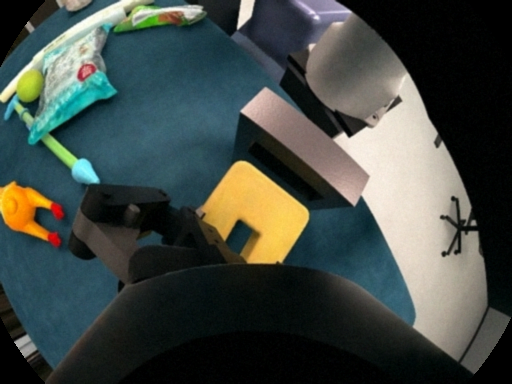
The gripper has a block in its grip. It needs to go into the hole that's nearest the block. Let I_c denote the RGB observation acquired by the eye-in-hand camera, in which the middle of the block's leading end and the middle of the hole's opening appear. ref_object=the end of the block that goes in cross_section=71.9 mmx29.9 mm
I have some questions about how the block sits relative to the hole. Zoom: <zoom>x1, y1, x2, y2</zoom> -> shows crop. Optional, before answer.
<zoom>210, 90, 400, 280</zoom>
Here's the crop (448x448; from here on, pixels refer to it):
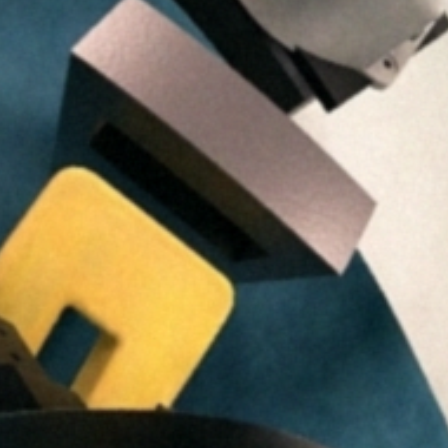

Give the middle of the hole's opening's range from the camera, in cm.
16.2 cm

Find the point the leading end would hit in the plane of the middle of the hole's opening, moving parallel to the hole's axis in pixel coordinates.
(174, 195)

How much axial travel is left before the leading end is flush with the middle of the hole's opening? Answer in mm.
14.9 mm

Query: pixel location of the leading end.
(149, 228)

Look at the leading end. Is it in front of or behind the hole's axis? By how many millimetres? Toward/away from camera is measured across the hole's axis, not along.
Unclear from this view: somewhere between 6.0 mm in front and 5.0 mm behind. A closer look or another angle would help.

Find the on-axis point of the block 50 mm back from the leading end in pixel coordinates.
(62, 349)

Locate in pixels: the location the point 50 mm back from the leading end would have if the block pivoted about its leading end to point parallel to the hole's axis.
(59, 347)

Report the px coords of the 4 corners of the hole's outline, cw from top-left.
(99, 114), (272, 256), (233, 263), (87, 145)

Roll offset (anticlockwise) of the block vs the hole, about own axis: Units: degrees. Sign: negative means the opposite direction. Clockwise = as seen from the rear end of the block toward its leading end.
-4

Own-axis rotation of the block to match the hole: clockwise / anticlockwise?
Anticlockwise

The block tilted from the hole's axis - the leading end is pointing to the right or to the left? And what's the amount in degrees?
Left, 1°

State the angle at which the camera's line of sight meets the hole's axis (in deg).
69°

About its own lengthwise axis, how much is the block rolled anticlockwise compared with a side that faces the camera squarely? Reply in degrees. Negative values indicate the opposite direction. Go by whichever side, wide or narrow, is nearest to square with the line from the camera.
-11

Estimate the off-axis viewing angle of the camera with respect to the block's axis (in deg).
76°

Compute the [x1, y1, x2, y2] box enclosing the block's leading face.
[70, 162, 236, 283]

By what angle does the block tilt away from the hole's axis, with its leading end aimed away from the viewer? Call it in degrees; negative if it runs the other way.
-2

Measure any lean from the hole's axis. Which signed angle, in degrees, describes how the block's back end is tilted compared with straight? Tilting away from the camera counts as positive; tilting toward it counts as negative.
+2°

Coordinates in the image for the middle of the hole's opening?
(174, 196)

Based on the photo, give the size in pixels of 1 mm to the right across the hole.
2.9
